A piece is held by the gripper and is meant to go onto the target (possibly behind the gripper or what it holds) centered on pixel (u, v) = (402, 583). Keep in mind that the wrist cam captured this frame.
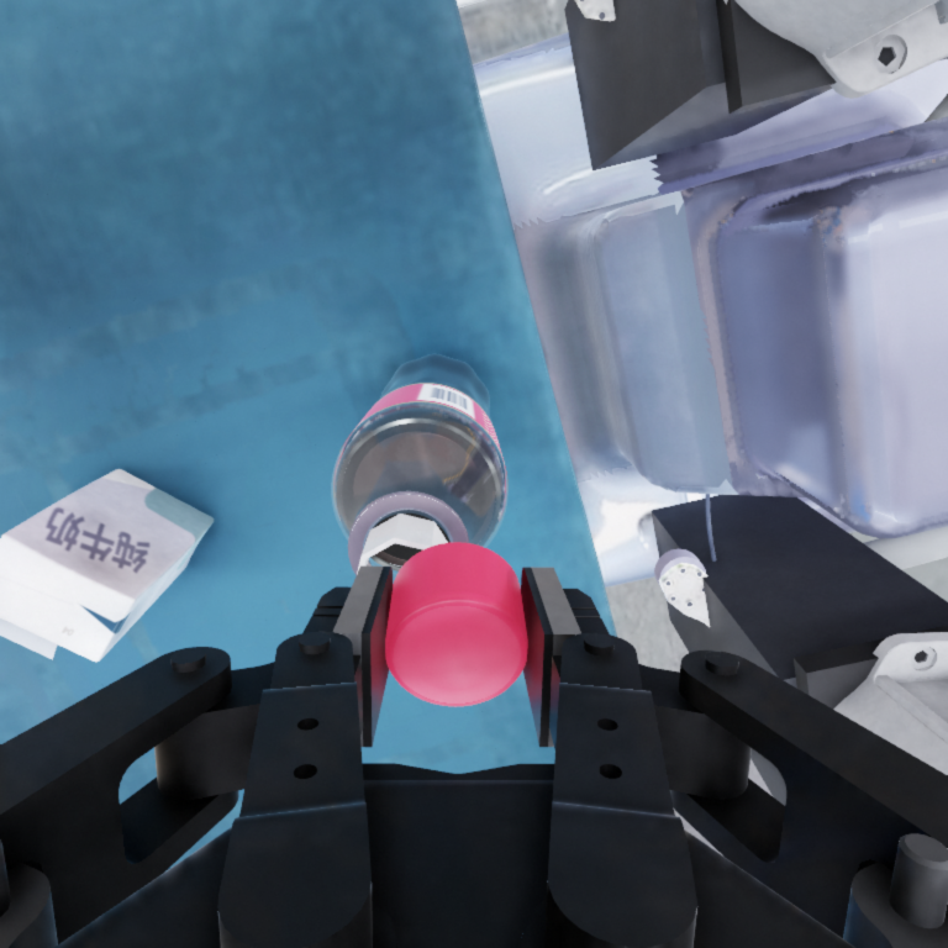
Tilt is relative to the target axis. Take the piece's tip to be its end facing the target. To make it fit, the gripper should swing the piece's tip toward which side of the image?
Right
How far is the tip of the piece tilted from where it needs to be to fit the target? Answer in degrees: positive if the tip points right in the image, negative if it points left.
-2°
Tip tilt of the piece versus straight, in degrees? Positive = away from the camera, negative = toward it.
-10°
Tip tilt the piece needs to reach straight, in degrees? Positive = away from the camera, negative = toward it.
+10°
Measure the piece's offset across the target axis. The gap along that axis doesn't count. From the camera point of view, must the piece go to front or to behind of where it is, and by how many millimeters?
To behind, 4.0 mm
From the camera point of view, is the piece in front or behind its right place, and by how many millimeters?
In front, 4.0 mm
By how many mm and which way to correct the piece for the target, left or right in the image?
13.3 mm left
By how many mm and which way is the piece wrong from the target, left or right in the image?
13.3 mm right
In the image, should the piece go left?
Yes
